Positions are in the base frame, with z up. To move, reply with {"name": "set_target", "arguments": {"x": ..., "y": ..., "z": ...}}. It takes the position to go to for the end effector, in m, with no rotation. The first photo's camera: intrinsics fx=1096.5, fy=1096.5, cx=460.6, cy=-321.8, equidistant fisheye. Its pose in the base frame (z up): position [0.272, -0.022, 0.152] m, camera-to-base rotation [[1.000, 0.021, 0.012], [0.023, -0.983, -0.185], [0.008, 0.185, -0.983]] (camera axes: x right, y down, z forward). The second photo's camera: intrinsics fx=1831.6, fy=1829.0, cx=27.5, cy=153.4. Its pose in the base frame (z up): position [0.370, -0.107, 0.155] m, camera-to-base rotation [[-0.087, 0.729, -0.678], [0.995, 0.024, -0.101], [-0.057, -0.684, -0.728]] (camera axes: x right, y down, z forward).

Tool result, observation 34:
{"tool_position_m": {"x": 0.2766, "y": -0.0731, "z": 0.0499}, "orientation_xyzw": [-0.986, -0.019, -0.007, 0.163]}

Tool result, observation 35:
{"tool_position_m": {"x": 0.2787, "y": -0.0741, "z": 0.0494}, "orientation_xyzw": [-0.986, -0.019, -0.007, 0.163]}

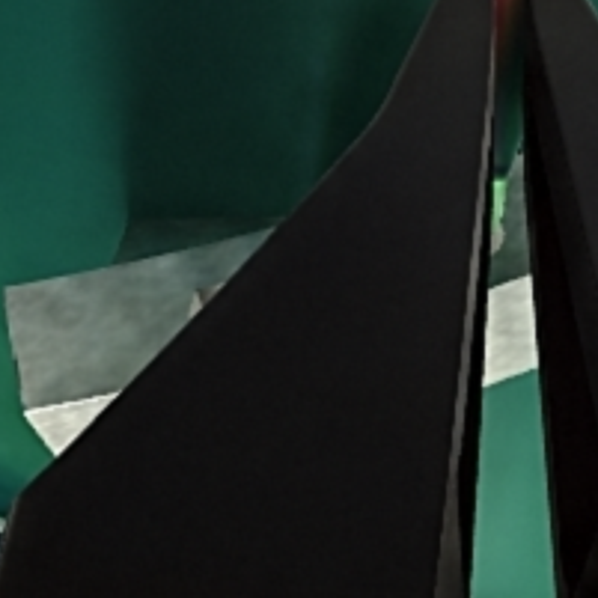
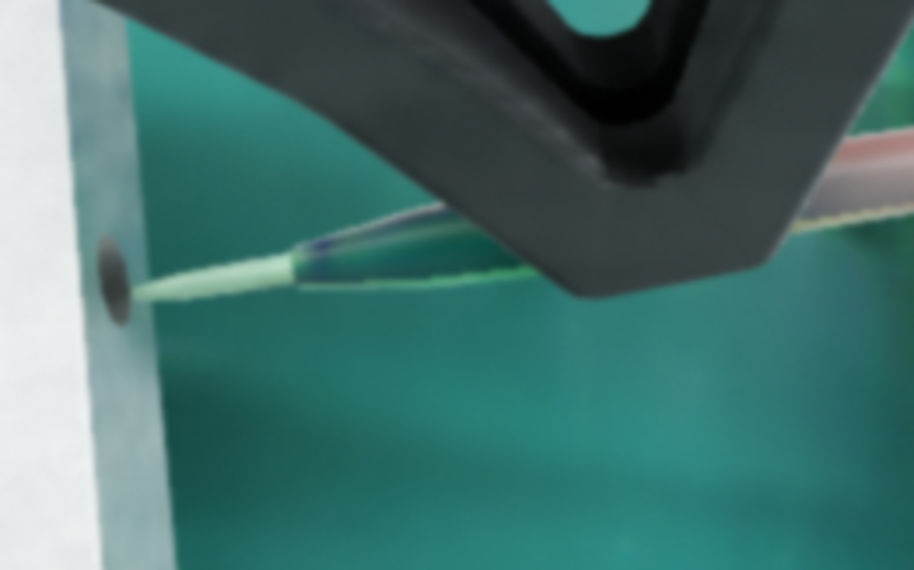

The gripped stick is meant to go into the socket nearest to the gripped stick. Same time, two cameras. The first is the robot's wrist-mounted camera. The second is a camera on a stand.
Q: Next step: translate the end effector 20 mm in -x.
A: {"name": "set_target", "arguments": {"x": 0.2587, "y": -0.0741, "z": 0.0494}}
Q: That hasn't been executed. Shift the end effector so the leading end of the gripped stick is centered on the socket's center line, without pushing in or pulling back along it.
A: {"name": "set_target", "arguments": {"x": 0.2763, "y": -0.0739, "z": 0.0487}}
